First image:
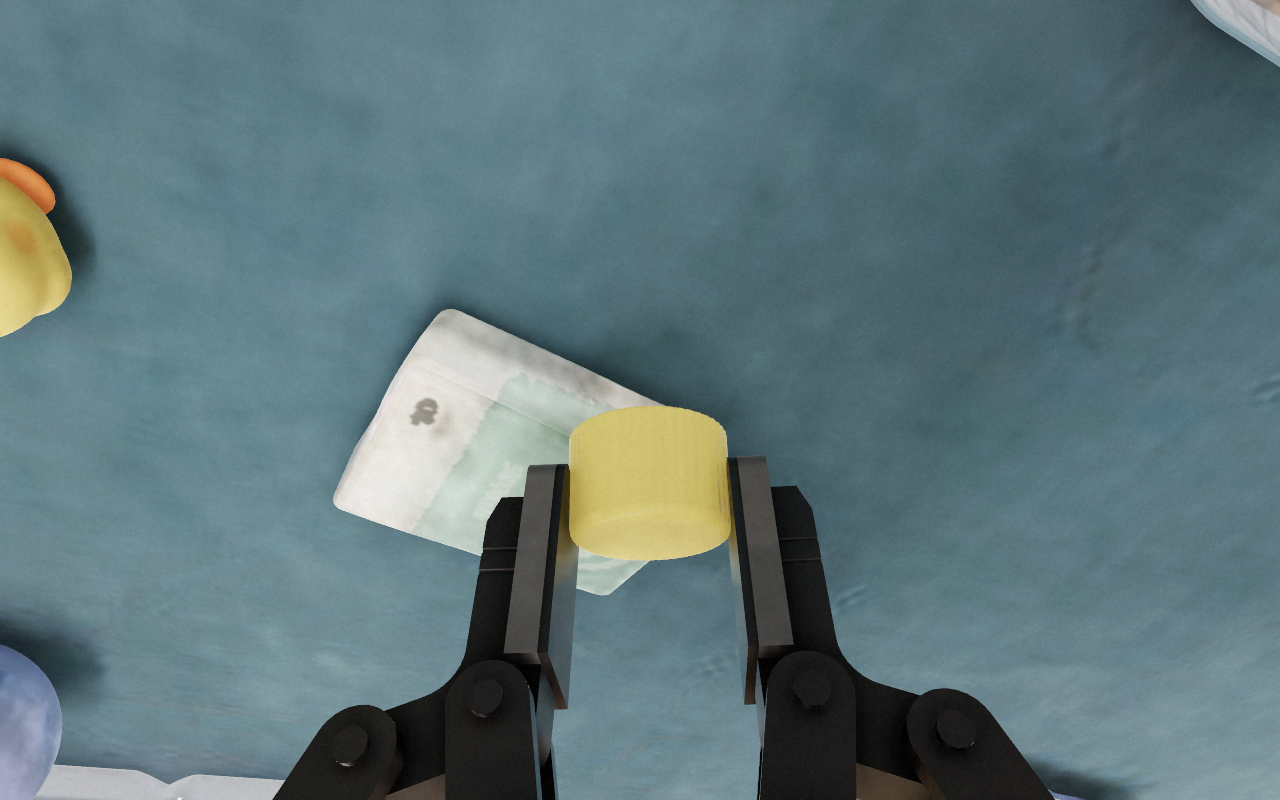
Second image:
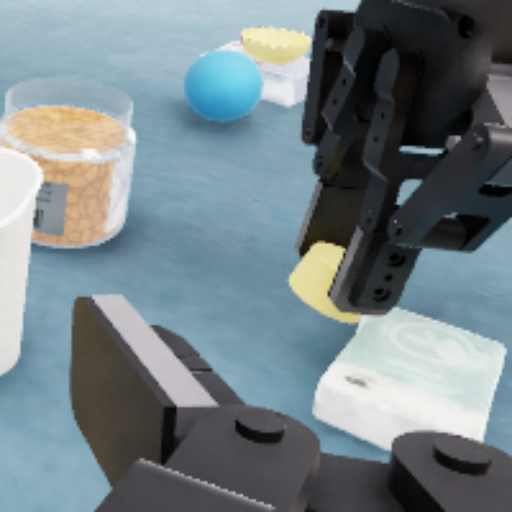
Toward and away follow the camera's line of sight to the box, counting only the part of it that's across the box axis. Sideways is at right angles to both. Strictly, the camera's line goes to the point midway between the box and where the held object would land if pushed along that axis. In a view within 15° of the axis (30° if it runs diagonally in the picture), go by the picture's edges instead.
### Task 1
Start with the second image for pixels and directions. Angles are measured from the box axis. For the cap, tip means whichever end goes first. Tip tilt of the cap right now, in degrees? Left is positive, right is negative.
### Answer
+18°
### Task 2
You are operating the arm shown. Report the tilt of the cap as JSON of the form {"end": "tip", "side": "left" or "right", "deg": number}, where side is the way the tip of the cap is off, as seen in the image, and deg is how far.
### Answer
{"end": "tip", "side": "left", "deg": 18}
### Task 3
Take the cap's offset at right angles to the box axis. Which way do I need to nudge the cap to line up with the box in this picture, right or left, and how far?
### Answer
Right, 37 mm
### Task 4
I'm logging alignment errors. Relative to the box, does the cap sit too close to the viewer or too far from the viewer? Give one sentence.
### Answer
It sits too far from the viewer.
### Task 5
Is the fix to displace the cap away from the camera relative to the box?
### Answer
No
